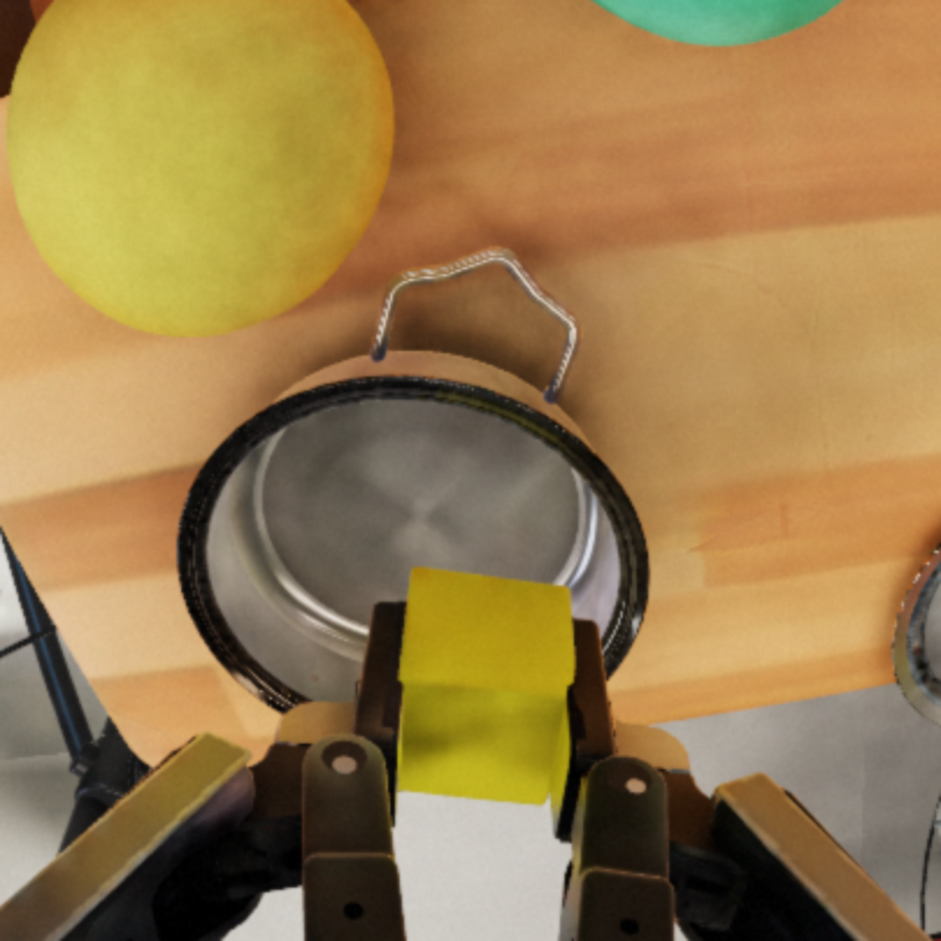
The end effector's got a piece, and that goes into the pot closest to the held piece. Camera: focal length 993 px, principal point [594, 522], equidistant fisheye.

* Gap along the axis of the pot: 19 mm
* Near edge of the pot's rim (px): [423, 387]
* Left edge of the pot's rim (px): [185, 572]
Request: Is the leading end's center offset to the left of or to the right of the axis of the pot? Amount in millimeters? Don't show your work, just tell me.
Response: Right, 15 mm
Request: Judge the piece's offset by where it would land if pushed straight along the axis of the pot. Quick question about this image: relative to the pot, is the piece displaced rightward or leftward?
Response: It's displaced rightward.
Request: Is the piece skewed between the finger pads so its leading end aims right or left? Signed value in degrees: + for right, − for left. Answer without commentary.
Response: 0
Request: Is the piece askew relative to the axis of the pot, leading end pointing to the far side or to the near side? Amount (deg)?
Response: Near side, 1°
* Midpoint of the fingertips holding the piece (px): [479, 657]
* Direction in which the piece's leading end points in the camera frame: [-0.07, -0.59, 0.80]
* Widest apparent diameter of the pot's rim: 457 px
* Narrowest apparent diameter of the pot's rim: 358 px
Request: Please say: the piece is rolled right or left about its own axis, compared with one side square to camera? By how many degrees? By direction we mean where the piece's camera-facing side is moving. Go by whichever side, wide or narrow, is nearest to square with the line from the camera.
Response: Right, 7°
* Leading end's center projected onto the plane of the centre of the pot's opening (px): [482, 571]
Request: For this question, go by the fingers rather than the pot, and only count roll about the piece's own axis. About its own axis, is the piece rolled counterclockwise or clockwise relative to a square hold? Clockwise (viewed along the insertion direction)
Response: Clockwise
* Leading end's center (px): [480, 632]
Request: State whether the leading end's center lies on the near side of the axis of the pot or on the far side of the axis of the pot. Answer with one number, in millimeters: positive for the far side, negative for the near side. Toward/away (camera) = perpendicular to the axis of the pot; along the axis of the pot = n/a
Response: -7
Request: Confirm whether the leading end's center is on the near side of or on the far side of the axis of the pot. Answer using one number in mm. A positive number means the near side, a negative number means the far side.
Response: 7
